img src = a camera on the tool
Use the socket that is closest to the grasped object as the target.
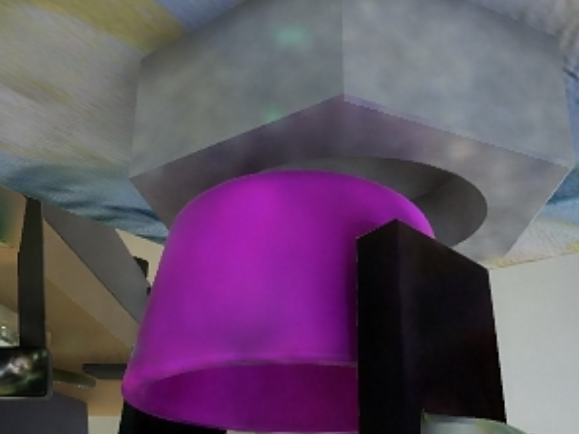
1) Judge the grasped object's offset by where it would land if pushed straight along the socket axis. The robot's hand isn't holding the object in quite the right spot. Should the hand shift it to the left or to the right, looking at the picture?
It should shift it to the right.
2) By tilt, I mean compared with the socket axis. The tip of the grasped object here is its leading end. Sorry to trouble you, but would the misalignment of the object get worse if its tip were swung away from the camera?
Yes
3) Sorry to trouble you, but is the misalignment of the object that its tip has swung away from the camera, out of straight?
Yes
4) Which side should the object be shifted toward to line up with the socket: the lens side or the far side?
the far side
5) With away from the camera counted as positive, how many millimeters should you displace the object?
13.0 mm
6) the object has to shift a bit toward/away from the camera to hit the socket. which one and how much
away, 13.0 mm
